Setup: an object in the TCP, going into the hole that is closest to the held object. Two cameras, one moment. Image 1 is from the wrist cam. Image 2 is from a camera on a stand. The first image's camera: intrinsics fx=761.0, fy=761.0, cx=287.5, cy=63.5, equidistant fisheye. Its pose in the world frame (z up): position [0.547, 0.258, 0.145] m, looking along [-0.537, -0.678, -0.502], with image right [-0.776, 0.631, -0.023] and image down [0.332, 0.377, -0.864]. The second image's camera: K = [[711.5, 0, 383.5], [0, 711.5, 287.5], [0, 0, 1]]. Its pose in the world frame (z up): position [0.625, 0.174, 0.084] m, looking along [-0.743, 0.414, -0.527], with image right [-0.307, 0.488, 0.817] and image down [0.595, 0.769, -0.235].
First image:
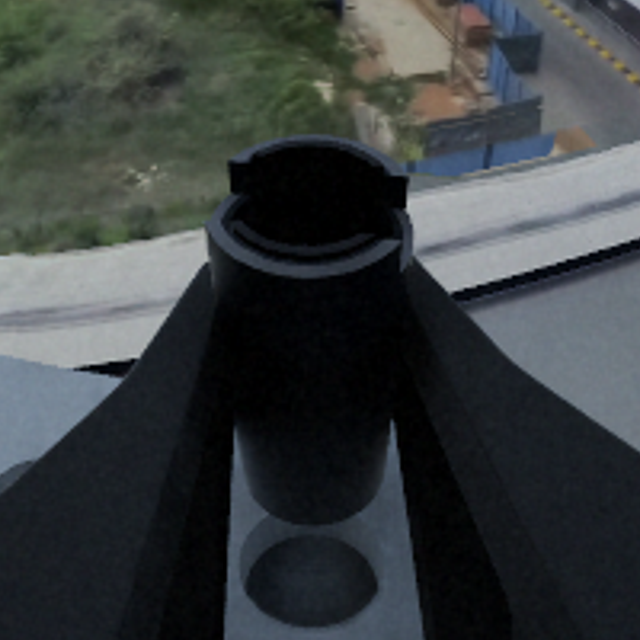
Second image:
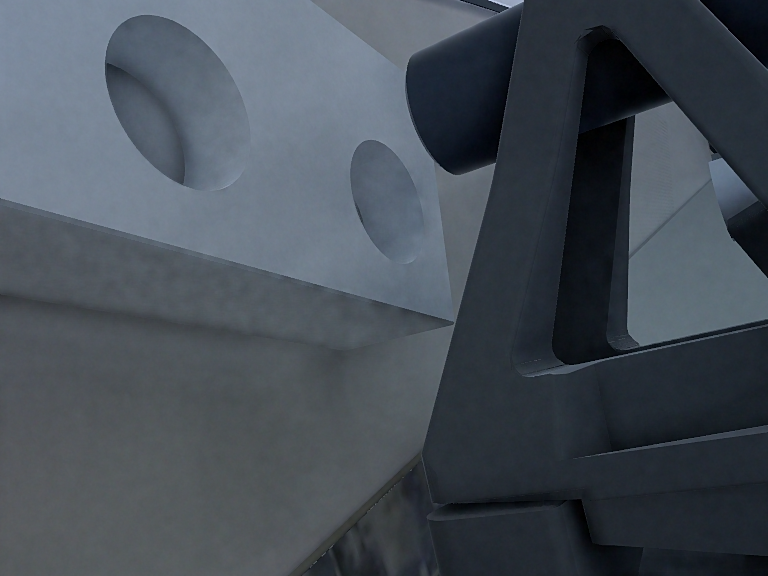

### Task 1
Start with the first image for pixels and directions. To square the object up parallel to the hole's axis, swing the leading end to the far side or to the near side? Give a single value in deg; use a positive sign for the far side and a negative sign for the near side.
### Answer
-1

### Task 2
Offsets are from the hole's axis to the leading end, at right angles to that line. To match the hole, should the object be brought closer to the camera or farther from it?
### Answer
Closer

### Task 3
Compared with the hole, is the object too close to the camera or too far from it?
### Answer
Too far
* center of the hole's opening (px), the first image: (311, 563)
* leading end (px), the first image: (313, 465)
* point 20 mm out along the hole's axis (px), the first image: (311, 515)
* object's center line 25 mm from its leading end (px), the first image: (312, 383)
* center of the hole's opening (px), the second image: (389, 201)
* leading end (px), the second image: (437, 115)
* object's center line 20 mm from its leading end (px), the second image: (538, 74)
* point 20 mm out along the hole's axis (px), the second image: (482, 167)
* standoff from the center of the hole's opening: 13.3 mm
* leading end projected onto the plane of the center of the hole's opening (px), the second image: (379, 139)
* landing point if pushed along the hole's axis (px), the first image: (313, 500)

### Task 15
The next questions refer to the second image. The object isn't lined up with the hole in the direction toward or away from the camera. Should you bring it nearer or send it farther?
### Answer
Nearer

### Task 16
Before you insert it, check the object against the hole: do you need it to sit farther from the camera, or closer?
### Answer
Closer
